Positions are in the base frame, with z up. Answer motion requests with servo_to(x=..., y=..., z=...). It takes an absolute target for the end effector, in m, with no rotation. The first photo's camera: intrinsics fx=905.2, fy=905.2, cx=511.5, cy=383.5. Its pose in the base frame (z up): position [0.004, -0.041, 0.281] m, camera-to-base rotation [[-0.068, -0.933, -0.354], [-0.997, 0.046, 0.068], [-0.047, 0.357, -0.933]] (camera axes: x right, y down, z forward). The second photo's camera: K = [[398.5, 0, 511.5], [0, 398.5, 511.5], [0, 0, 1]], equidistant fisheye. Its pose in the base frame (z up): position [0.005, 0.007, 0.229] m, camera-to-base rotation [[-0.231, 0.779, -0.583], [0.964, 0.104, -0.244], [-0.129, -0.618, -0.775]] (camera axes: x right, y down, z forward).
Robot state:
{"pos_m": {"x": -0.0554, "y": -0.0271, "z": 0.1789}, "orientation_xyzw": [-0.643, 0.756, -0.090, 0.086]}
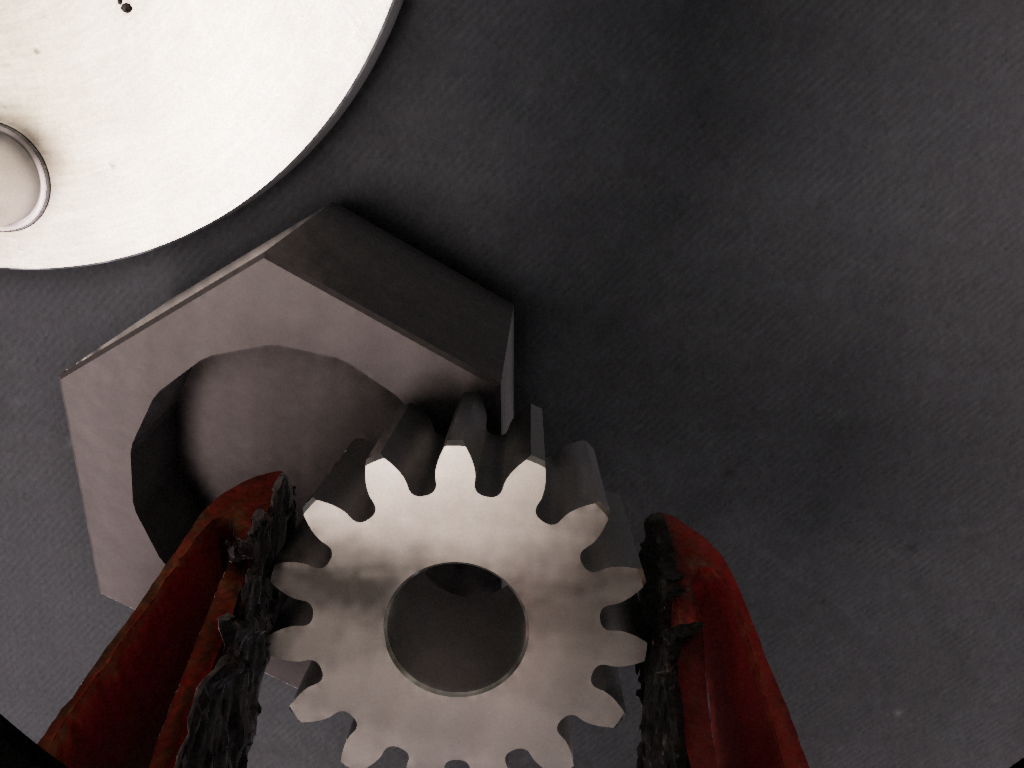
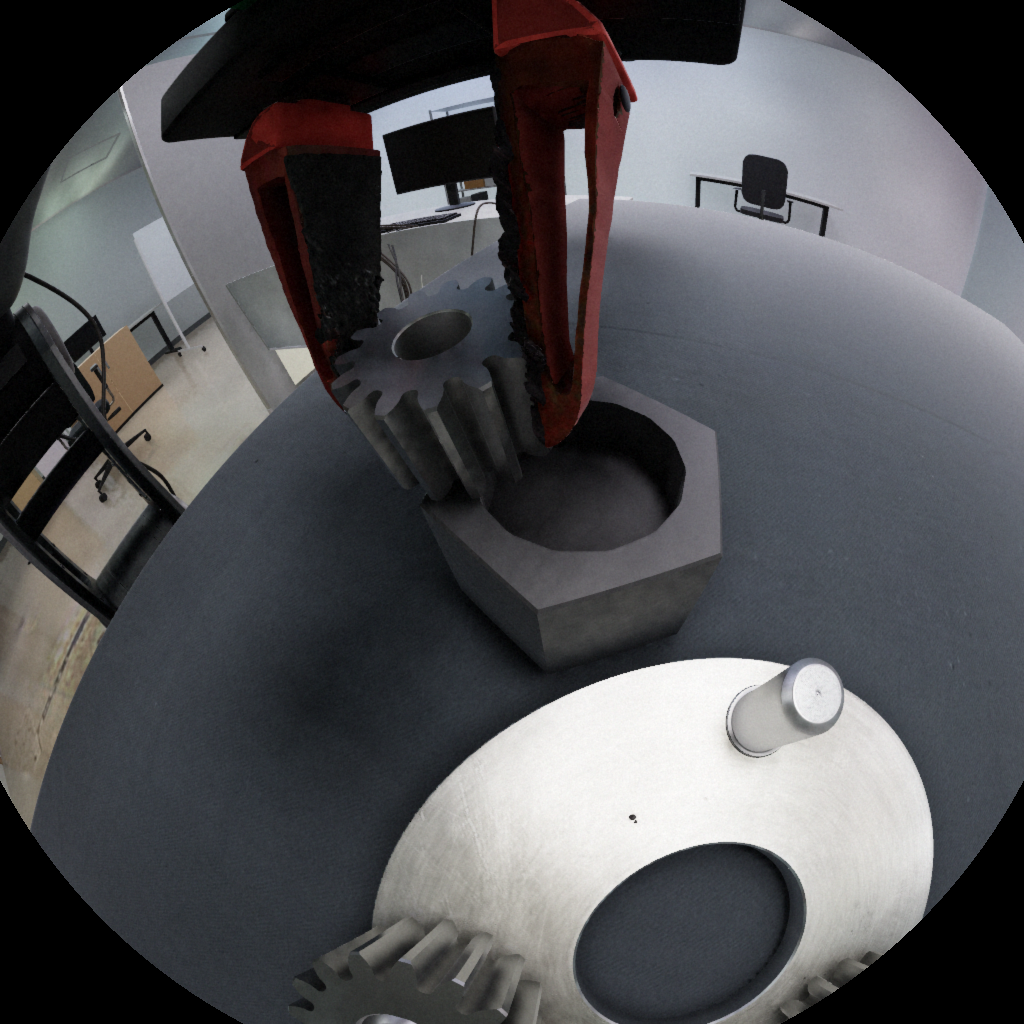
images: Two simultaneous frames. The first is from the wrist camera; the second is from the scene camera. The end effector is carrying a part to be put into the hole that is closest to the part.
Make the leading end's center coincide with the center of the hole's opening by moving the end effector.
servo_to(x=-0.0492, y=-0.0015, z=0.1749)

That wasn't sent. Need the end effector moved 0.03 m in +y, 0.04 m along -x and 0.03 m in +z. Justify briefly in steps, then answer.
Now at {"x": -0.0554, "y": -0.0271, "z": 0.1789}
Move by {"x": -0.0400, "y": 0.0300, "z": 0.0300}
x: -0.0554 - 0.0400 = -0.0954
y: -0.0271 + 0.0300 = 0.0029
z: 0.1789 + 0.0300 = 0.2089
Final answer: servo_to(x=-0.0954, y=0.0029, z=0.2089)
